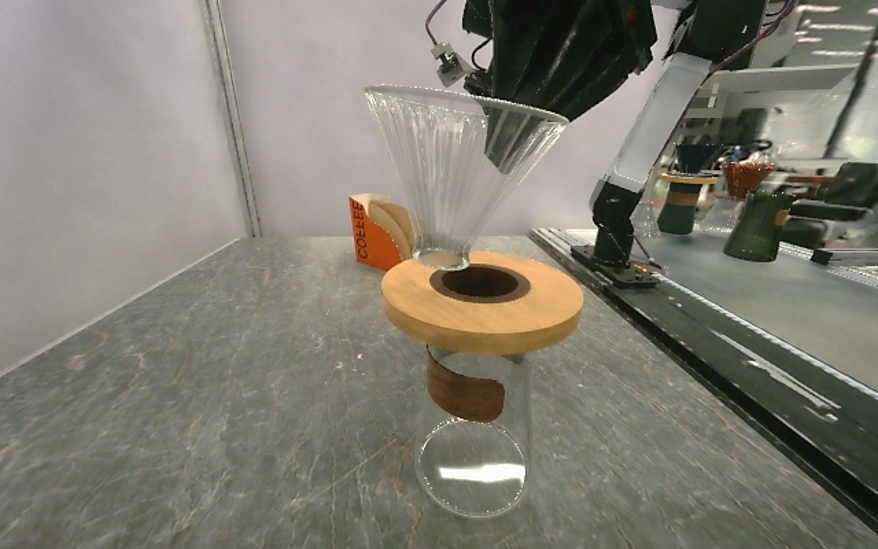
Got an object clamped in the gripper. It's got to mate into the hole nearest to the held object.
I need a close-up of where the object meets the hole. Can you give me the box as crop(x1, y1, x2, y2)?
crop(320, 10, 690, 380)
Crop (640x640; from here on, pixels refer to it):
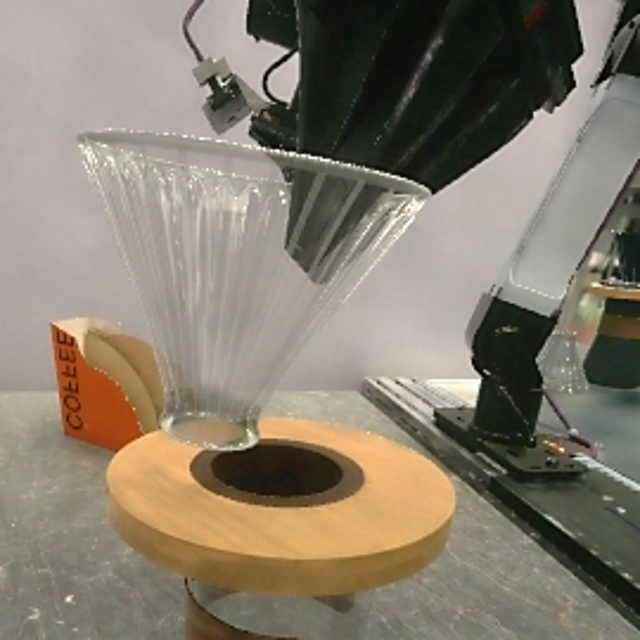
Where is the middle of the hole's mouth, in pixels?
(275, 467)
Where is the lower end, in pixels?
(209, 431)
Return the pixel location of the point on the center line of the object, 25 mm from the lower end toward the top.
(221, 357)
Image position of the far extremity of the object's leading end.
(212, 415)
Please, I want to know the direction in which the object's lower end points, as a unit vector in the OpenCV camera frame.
[-0.15, 0.91, 0.39]
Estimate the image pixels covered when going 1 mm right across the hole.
2.8
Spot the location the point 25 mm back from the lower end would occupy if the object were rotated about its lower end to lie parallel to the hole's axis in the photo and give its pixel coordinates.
(210, 356)
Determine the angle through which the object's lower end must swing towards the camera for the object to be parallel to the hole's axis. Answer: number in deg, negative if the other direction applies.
1
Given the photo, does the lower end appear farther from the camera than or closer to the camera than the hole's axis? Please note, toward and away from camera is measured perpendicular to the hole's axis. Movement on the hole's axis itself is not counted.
closer
